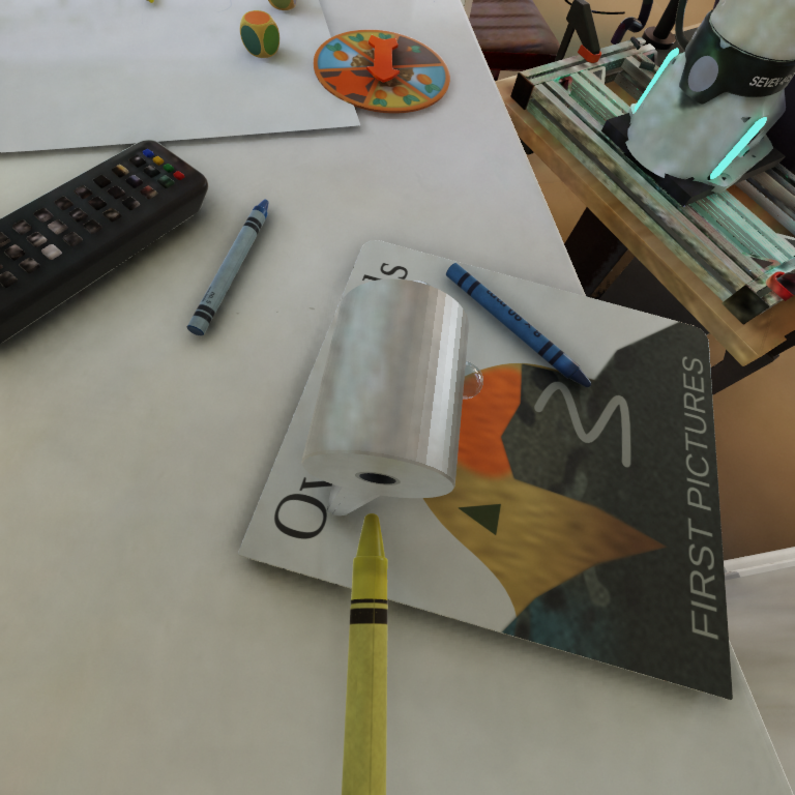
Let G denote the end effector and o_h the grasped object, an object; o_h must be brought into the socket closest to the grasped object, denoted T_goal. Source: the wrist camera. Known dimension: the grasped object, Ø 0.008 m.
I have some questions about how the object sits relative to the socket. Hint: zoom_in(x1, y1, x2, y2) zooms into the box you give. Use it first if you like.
zoom_in(270, 420, 510, 660)
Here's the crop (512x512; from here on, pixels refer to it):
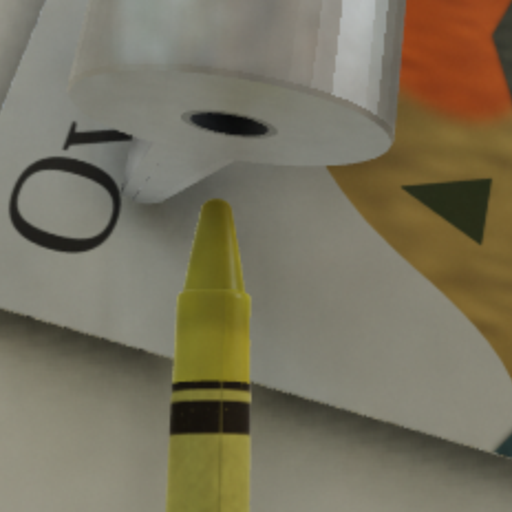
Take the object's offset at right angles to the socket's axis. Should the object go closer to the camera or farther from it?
Closer
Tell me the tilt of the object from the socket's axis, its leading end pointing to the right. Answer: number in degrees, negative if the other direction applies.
-8
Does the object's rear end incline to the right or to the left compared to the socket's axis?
right
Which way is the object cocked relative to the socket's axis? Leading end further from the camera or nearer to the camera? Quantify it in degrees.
further, 6°
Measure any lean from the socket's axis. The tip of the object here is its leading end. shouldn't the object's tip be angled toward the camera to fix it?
yes
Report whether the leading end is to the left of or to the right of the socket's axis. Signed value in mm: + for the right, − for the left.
0
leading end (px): (216, 199)
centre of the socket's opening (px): (229, 124)
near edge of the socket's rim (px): (230, 114)
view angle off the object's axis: 75°
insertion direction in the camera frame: [0.14, -0.89, 0.42]
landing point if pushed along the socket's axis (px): (227, 133)
